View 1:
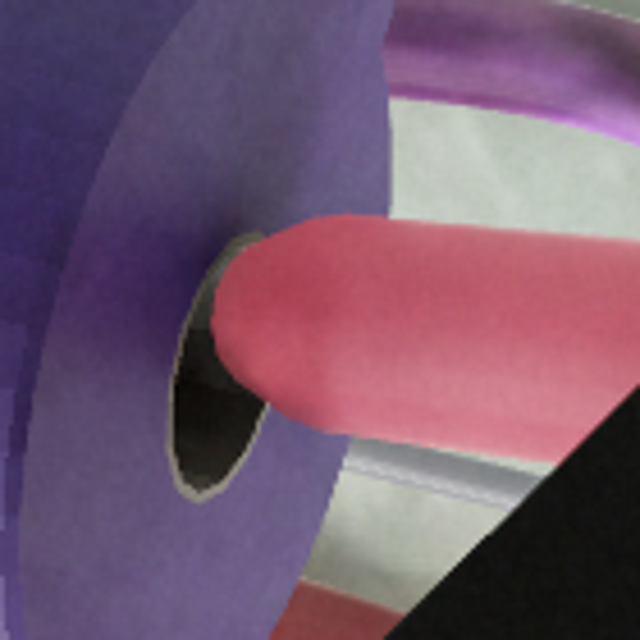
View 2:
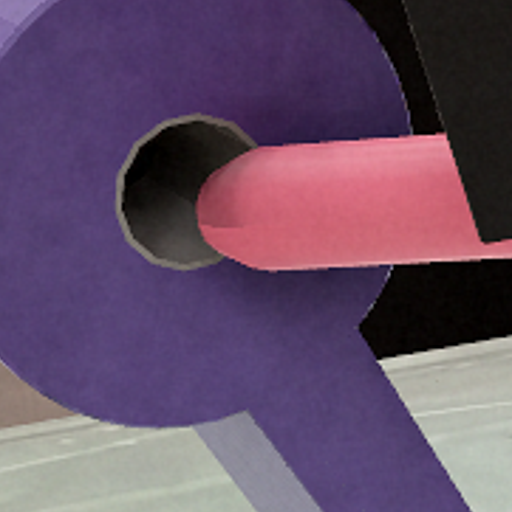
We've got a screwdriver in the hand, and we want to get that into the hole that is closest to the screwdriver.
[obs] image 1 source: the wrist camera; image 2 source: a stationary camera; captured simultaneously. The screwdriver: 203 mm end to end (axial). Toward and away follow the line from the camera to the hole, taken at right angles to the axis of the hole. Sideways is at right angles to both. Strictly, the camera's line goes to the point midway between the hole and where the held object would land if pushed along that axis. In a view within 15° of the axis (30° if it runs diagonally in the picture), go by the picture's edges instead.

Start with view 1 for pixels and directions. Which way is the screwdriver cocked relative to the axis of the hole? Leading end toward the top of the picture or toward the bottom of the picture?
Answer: Down
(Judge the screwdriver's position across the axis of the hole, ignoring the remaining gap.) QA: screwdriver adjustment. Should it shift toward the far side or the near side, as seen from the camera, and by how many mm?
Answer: Far side, 0.7 mm
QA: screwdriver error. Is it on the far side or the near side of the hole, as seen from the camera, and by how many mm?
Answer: Near side, 0.7 mm
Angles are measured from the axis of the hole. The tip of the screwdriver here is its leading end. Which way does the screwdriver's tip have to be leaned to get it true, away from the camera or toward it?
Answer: Toward
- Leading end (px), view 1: (264, 314)
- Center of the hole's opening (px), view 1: (228, 367)
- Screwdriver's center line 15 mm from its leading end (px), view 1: (509, 346)
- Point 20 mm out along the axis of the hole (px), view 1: (628, 467)
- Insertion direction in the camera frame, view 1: [-0.91, -0.25, 0.34]
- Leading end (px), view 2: (228, 211)
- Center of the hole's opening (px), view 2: (192, 192)
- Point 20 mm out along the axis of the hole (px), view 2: (293, 251)
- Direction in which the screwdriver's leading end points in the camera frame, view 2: [-0.75, 0.03, 0.66]
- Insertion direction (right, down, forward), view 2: [-0.49, -0.23, 0.84]
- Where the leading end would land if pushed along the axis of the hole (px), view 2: (221, 207)
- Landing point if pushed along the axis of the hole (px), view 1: (236, 307)
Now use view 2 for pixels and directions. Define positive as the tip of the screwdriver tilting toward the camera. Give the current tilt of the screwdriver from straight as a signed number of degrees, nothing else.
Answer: 10
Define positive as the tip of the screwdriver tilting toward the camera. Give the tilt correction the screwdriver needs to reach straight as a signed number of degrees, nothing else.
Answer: -10
